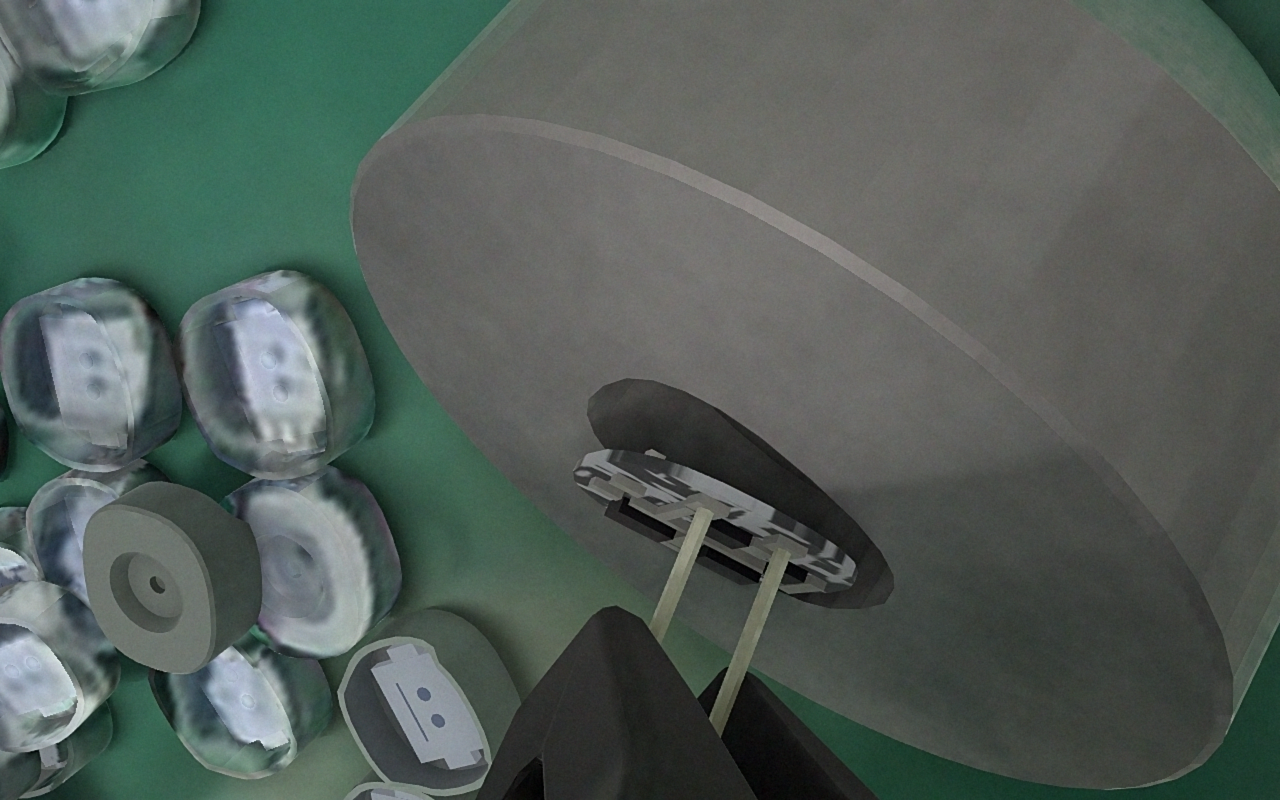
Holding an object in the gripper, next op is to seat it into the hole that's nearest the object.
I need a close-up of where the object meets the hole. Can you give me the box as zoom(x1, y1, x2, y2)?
zoom(410, 250, 960, 800)
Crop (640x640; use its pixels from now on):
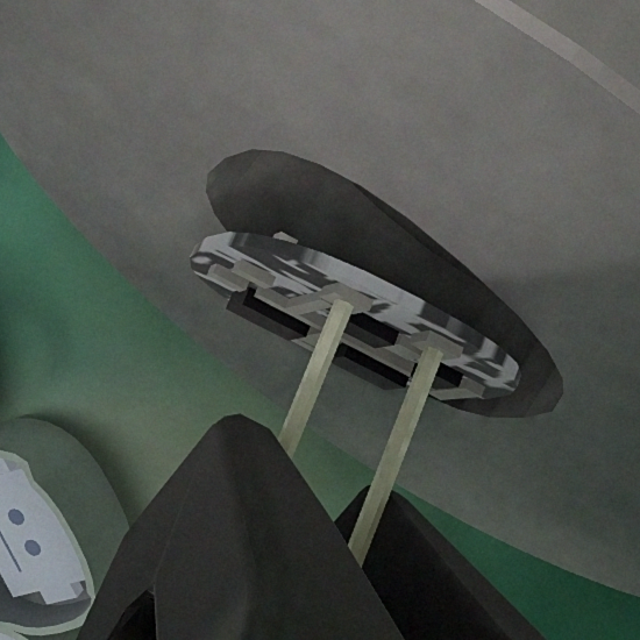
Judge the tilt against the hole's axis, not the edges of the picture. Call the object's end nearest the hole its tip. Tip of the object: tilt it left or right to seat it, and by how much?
Right by 12°
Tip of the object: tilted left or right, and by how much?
Left by 12°
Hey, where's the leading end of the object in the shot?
[361, 297]
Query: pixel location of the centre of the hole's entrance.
[377, 290]
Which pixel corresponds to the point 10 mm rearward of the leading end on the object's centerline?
[312, 418]
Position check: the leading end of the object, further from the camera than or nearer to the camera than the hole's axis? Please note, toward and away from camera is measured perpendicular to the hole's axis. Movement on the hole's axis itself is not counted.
Nearer
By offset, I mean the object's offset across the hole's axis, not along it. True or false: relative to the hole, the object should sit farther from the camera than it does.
True
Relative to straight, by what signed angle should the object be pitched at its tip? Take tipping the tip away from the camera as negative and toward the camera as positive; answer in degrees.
-5°
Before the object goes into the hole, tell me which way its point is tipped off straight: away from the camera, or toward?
Toward
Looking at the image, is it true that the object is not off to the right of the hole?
Yes
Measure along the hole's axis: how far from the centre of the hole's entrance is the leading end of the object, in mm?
1.8 mm
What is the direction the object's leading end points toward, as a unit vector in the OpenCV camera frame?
[0.38, -0.87, 0.31]
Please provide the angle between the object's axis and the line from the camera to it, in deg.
75°
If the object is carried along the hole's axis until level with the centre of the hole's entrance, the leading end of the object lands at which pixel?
[374, 278]
